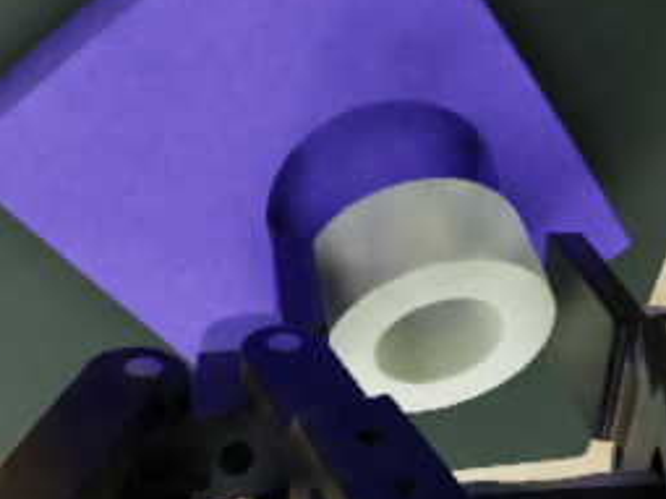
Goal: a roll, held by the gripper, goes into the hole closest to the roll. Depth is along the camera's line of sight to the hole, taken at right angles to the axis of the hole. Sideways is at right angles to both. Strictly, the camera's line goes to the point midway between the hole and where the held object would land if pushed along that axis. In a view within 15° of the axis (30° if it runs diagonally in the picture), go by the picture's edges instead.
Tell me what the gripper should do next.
Swing the roll's tail end 3.8 degrees right and 9.4 degrees towards the camera, pivoting on its leading end. Shift the roll 0.0082 m towards the camera. Then slide it straight in.
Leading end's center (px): (413, 261)
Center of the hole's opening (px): (386, 206)
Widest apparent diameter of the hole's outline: 239 px
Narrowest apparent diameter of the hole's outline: 192 px
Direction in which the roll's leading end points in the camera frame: [-0.14, -0.74, 0.65]
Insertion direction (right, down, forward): [-0.13, -0.62, 0.78]
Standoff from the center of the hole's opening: 0.0081 m
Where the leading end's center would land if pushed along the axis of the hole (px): (402, 236)
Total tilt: 10.1 degrees
